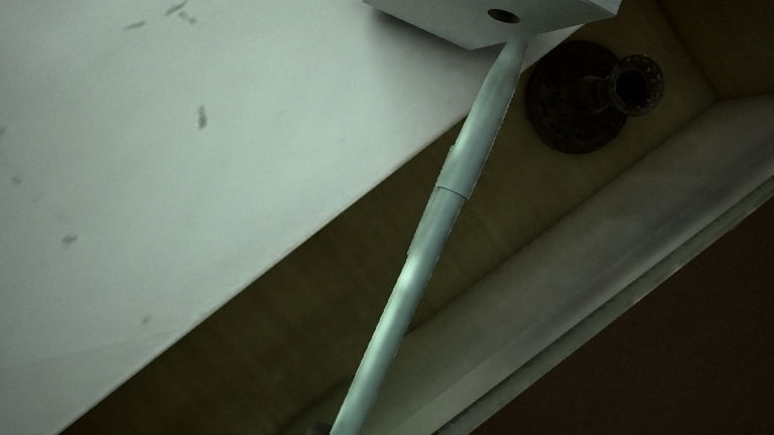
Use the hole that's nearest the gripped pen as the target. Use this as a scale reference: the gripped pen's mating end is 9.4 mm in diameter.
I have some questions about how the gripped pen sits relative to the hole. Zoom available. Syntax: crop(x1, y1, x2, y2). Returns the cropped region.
crop(430, 0, 610, 180)
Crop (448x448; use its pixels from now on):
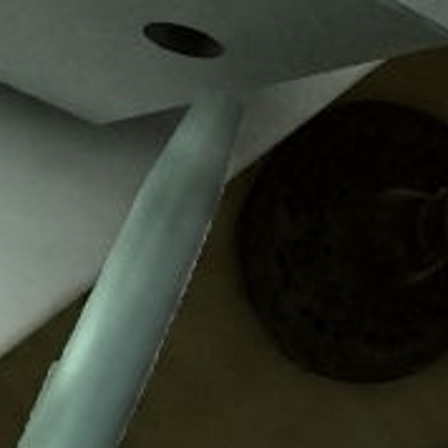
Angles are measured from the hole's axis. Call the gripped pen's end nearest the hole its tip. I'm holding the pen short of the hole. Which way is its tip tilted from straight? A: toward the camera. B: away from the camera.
B
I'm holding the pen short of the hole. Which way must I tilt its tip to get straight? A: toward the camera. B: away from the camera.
A
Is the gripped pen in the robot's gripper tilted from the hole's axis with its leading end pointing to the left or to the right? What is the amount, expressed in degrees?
4.9° right
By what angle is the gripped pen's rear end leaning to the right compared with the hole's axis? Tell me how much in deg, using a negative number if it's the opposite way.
-4.9
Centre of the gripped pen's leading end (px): (221, 102)
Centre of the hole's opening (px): (183, 40)
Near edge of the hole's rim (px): (187, 26)
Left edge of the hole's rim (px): (142, 28)
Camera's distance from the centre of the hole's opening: 18.5 cm
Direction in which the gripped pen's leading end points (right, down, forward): [0.41, -0.91, 0.08]
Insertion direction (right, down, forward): [0.32, -0.95, -0.07]
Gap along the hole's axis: 6.6 mm
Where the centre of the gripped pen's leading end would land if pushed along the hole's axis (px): (240, 50)
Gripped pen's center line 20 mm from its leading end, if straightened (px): (167, 261)
